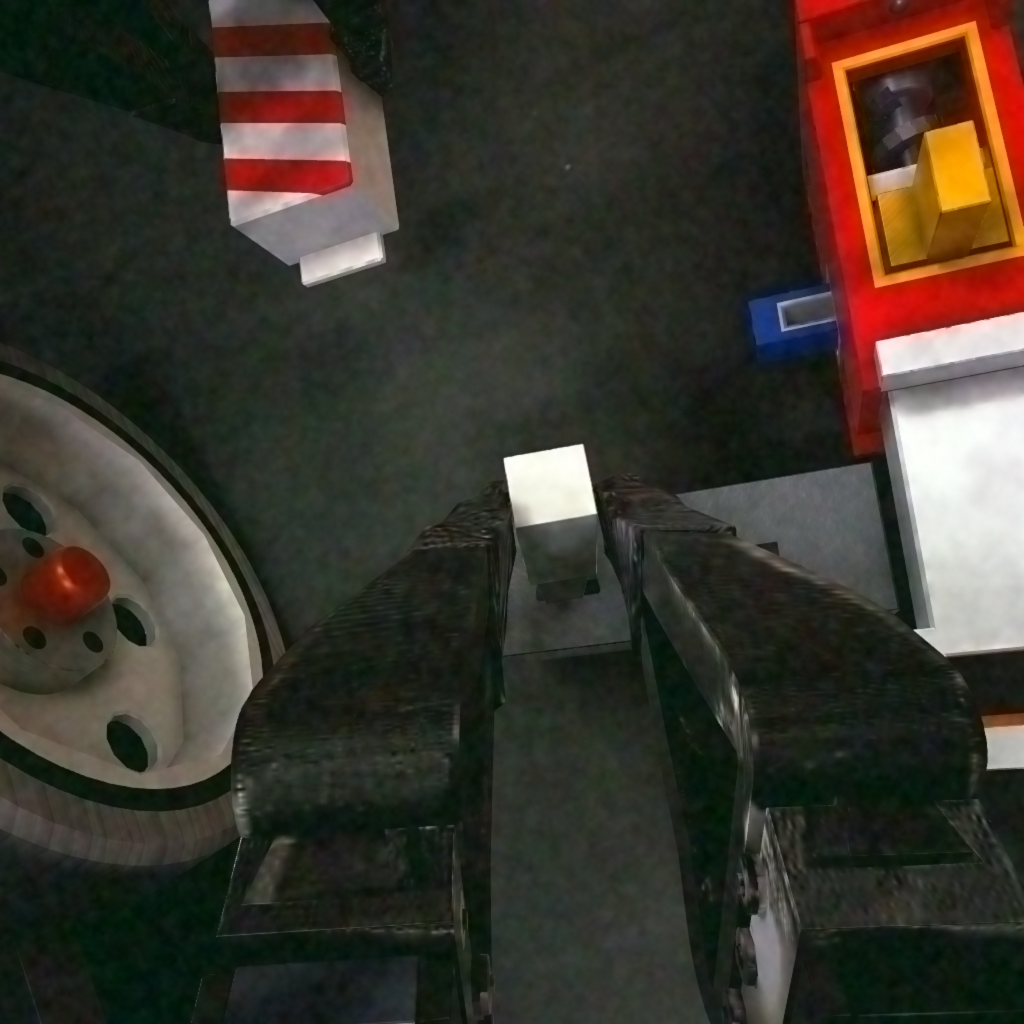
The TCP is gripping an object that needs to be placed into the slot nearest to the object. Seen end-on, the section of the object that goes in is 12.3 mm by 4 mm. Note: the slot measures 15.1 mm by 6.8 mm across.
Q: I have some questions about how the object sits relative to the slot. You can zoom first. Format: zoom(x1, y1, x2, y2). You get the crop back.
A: zoom(420, 460, 640, 680)
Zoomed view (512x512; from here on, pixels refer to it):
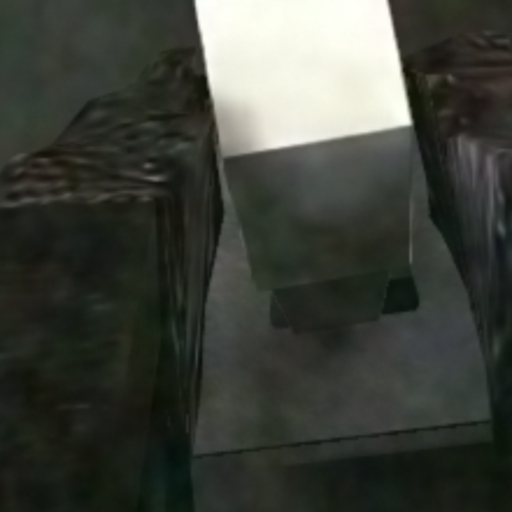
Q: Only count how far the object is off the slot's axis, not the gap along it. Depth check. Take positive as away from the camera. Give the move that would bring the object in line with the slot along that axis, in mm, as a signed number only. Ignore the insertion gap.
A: +1.2
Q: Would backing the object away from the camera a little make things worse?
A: No
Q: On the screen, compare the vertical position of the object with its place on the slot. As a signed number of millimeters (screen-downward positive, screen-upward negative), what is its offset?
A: +2.3 mm
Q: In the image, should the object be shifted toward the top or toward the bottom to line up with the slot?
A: Toward the top
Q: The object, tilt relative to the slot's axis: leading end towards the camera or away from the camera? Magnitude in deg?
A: 10.4° away
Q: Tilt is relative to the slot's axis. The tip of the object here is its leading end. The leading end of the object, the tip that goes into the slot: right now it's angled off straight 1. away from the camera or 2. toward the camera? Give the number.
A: 1
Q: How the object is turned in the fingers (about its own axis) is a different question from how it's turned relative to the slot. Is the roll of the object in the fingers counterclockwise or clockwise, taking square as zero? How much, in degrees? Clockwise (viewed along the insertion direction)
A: 6.4° counterclockwise
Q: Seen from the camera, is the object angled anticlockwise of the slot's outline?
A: Yes
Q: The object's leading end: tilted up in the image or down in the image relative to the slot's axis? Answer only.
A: Down
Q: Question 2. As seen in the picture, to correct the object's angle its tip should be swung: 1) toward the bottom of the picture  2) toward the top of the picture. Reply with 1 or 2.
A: 2
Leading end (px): [333, 308]
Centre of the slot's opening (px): [340, 285]
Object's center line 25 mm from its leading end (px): [324, 234]
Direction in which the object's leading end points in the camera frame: [0.09, 0.33, 0.94]
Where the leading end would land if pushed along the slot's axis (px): [345, 311]
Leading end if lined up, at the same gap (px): [329, 282]
